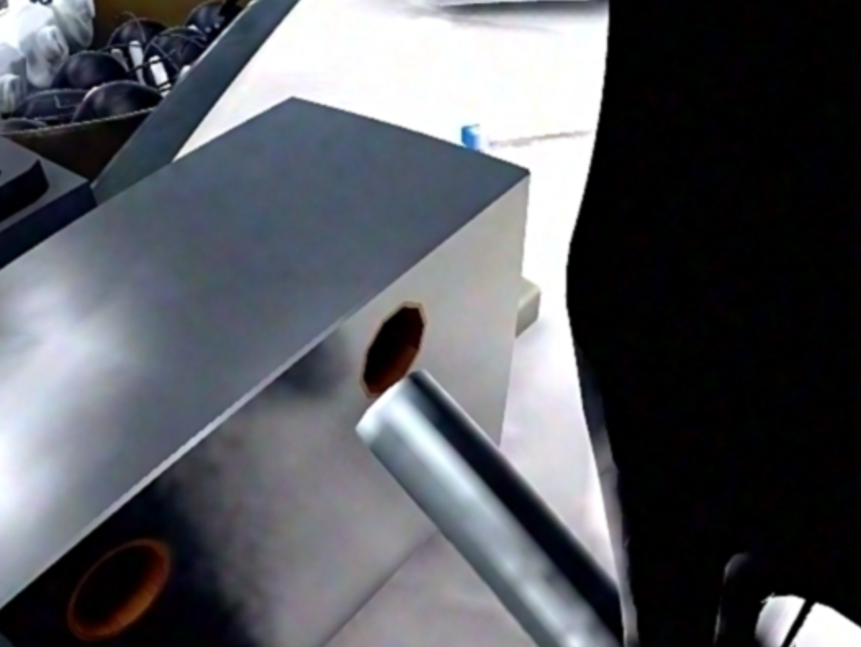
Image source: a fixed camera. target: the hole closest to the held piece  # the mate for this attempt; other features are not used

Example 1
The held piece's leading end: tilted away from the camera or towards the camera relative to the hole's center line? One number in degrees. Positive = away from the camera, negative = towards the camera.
-11

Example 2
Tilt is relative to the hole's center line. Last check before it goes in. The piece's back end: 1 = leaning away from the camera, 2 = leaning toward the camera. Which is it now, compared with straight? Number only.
1

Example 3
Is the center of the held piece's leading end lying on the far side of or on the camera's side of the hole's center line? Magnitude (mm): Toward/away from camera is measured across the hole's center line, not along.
Camera's side, 5 mm

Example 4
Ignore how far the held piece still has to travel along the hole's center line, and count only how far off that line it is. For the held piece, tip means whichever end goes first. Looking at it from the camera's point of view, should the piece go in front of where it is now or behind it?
behind

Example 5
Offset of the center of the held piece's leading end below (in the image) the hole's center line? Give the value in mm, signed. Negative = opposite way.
+5
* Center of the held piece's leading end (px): (390, 402)
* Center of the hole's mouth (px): (394, 350)
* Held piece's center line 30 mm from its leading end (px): (589, 631)

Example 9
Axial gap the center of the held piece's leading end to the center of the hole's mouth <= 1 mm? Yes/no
No
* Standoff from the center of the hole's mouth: 5 mm
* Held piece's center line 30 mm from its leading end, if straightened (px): (652, 563)
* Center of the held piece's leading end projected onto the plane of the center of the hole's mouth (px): (351, 379)
